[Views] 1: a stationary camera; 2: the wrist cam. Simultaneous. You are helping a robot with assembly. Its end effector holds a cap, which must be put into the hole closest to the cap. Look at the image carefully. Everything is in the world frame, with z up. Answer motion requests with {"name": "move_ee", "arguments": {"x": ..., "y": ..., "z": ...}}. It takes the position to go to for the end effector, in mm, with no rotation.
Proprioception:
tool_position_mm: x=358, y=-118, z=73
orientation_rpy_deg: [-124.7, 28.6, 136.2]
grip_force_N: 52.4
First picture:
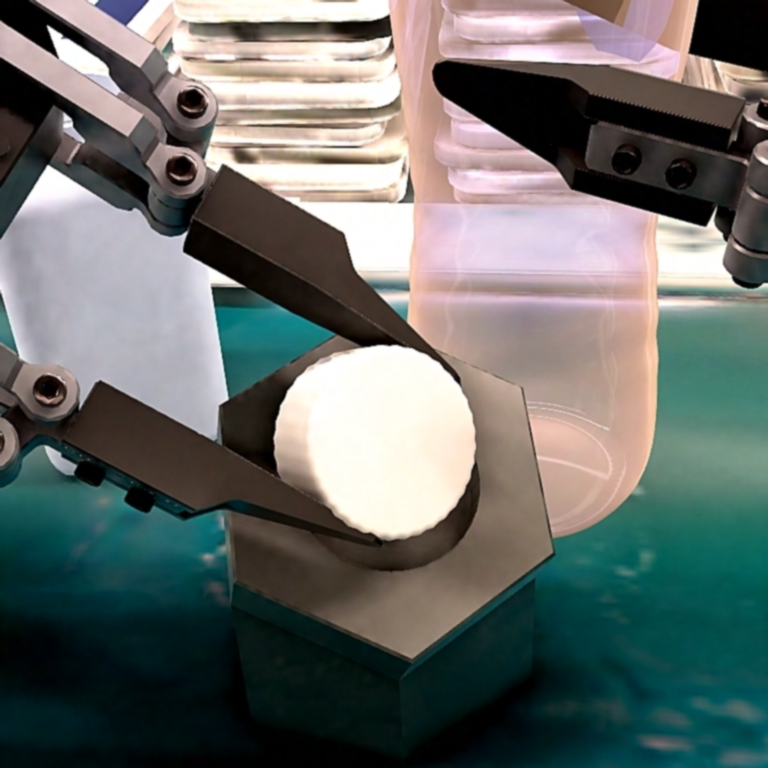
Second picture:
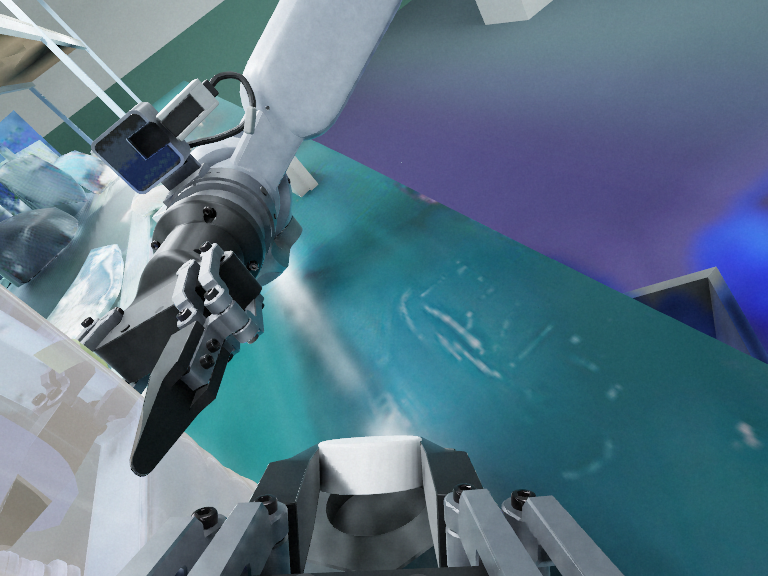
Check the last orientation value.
[-124.7, 28.6, 136.2]
